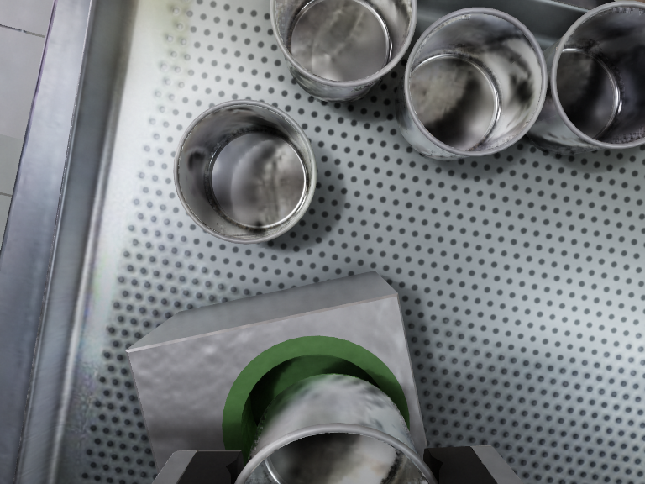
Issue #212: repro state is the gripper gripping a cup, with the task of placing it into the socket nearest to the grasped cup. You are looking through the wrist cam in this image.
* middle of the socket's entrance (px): [316, 427]
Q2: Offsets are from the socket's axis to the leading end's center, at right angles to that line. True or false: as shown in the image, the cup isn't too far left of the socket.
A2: True
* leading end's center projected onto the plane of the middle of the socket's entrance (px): [330, 427]
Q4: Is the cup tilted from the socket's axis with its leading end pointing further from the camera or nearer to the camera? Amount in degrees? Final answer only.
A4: nearer, 3.7°
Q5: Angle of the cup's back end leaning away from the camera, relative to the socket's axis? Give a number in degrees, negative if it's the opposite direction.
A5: 3.7
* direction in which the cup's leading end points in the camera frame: [-0.01, -0.15, 0.99]
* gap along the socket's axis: 6 mm
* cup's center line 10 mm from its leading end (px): [333, 470]
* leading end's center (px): [331, 440]
